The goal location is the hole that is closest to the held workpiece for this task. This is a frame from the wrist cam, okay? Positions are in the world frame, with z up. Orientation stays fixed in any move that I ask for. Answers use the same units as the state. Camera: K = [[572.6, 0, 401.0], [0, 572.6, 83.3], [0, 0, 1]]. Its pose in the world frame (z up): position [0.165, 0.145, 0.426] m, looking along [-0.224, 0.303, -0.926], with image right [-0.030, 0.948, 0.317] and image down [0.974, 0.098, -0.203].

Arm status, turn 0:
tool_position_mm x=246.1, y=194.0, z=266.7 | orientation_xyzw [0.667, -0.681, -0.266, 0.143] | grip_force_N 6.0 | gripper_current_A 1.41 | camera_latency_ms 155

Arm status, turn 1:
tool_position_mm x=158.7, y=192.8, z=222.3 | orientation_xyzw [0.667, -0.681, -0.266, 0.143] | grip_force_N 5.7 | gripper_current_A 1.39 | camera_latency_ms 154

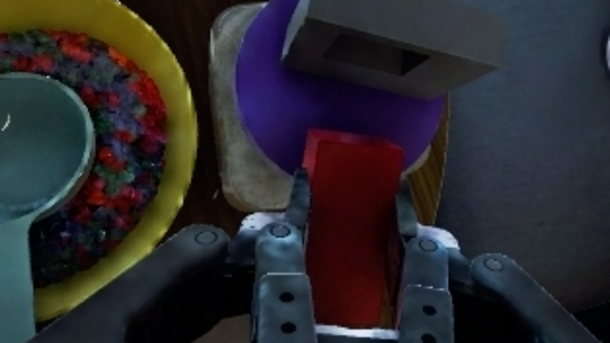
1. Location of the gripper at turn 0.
x=246.1, y=194.0, z=266.7
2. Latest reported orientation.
[0.667, -0.681, -0.266, 0.143]
